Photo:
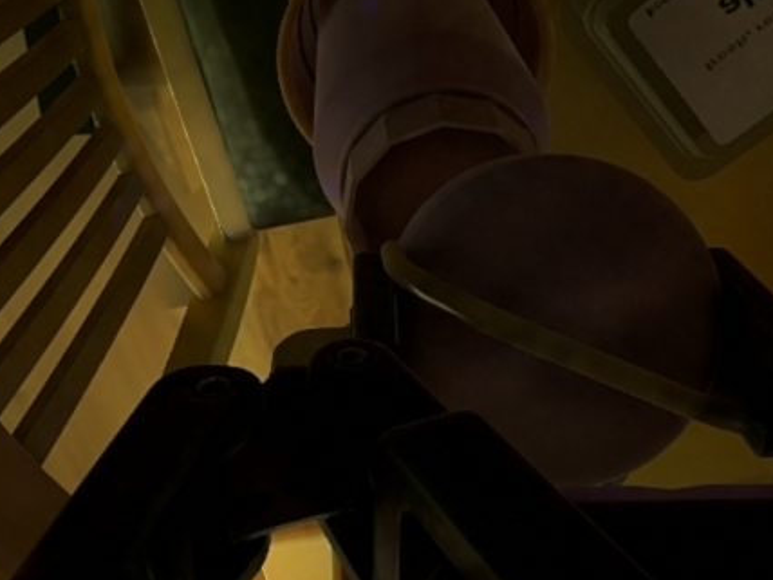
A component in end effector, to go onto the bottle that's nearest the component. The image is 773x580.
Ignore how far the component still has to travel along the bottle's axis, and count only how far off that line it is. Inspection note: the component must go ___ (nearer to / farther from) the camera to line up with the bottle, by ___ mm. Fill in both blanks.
Farther from, 5.2 mm
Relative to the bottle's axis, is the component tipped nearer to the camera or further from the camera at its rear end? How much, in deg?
24° nearer
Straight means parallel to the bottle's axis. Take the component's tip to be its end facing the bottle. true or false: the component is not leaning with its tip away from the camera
false
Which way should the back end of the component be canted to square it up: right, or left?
It should be canted left.
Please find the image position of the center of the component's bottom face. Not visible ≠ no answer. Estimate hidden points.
(536, 307)
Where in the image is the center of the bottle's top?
(449, 218)
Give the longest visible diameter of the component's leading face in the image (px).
309
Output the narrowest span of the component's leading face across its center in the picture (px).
301
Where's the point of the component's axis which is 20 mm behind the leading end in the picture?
(561, 330)
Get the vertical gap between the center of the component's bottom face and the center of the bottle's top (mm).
49.8
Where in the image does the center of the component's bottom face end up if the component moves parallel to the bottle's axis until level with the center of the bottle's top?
(492, 186)
